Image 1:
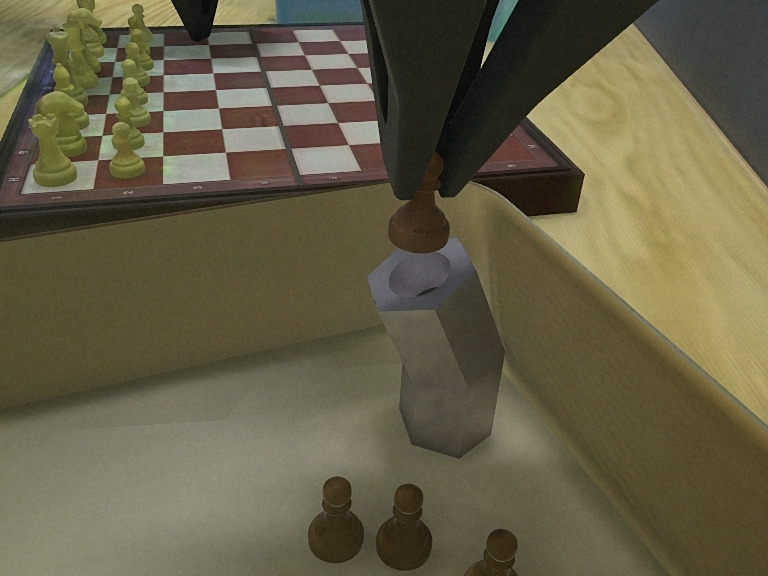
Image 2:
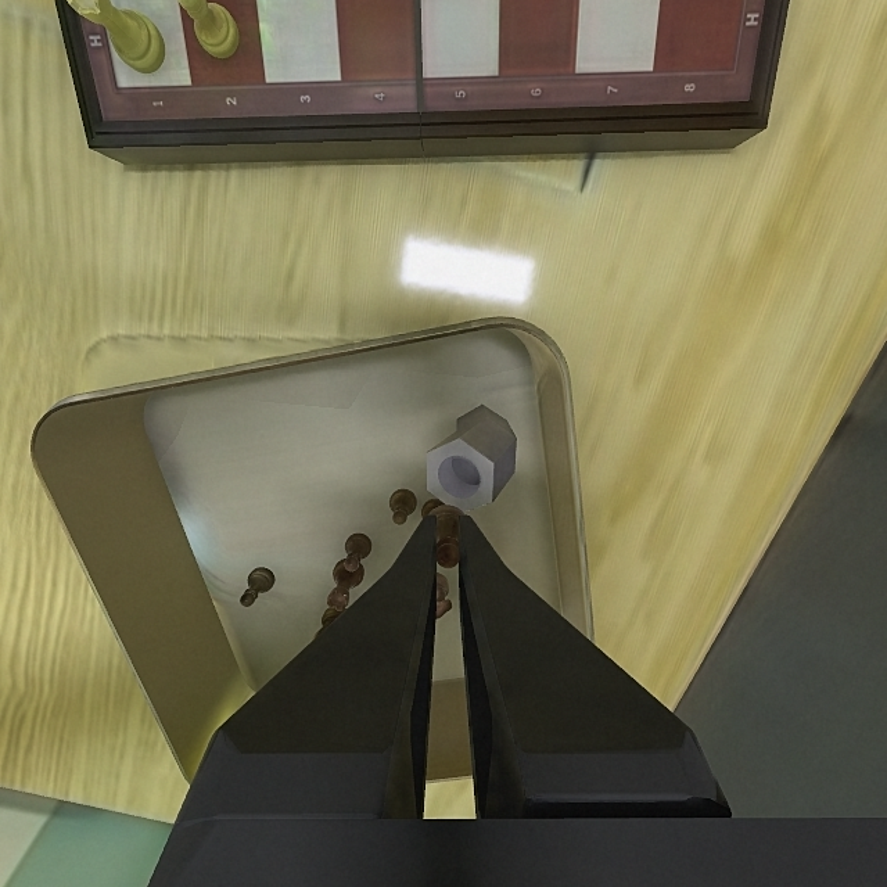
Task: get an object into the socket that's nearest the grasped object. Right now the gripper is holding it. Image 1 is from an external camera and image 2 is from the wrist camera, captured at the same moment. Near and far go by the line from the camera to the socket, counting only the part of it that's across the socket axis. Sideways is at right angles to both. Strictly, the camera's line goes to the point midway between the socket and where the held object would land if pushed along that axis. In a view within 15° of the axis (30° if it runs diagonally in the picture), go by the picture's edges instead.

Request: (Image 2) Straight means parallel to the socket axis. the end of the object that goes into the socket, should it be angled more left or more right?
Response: right

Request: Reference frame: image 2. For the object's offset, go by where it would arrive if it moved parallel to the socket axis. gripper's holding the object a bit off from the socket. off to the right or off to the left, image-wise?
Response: to the right

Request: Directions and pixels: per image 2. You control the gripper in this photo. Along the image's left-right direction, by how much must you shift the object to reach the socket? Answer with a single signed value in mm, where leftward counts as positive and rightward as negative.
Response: +7.4 mm

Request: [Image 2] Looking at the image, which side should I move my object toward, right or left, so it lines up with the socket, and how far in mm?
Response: Left, 7.4 mm

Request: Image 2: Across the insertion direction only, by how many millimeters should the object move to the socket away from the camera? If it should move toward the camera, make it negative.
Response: -5.1 mm
